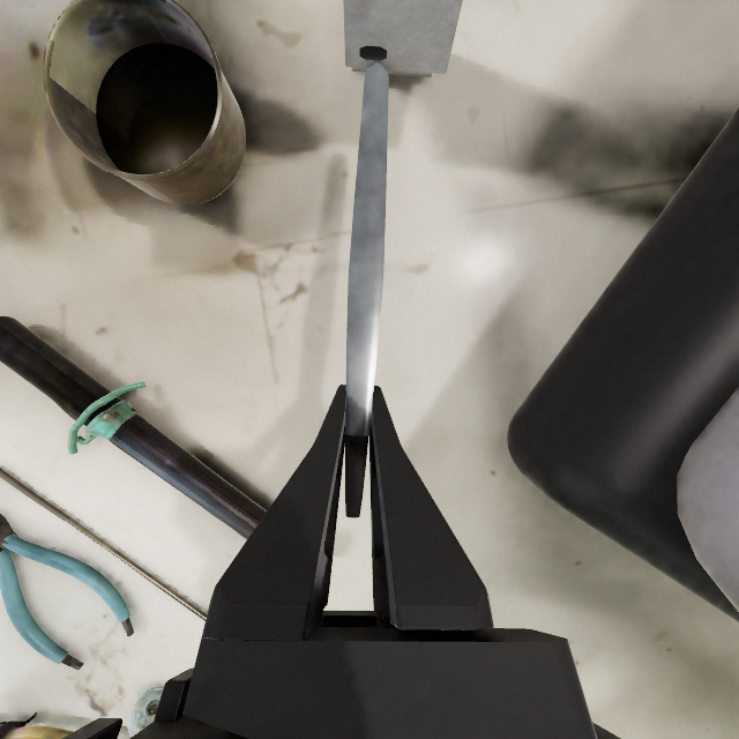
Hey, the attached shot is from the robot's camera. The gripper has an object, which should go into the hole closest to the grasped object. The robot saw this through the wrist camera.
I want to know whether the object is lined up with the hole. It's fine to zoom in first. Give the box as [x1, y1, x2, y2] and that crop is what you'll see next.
[290, 10, 420, 140]
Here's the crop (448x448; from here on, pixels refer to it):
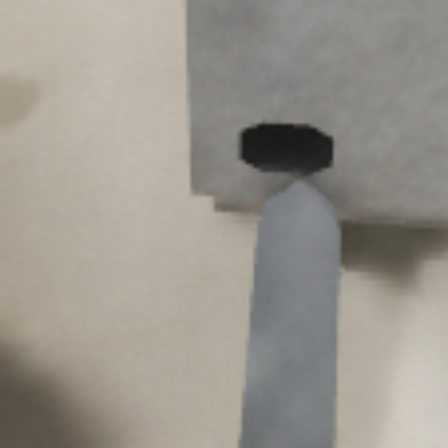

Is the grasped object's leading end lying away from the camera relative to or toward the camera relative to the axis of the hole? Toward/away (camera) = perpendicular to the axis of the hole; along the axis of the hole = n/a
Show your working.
Leading end at (300, 198), hole at (286, 149)
Gap along the axis ≈ 4.9 mm
Pushed straight in, it lands at (301, 175)
Its miss has a component of 24.8 px away from the camera
Scale that way ≈ 9.96 px/mm
Offset = 24.8 / 9.96 = 2.5 mm
Answer: away

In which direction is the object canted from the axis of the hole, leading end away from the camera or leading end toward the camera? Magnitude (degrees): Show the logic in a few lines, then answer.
Leading end at (300, 198)
30 mm back along its center line: (289, 402)
If it were straight, that would be at (293, 349)
The difference has a component of 56.7 px away from the camera
At about 8.85 px/mm, that's 56.7 / 8.85 = 6.4 mm
Its tail end leans asin(6.4 / 30) = 12° that way, so its leading end points toward the camera
Answer: 12° toward

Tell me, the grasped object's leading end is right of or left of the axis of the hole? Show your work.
Leading end at (300, 198), hole at (286, 149)
Gap along the axis ≈ 4.9 mm
Pushed straight in, it lands at (301, 175)
Its miss has a component of 16.8 px right
Scale that way ≈ 7.36 px/mm
Offset = 16.8 / 7.36 = 2.3 mm
Answer: right

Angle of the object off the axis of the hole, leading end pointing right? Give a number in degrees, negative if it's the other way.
0

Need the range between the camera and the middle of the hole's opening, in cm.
19.7 cm

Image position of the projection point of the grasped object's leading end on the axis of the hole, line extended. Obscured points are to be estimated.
(285, 172)
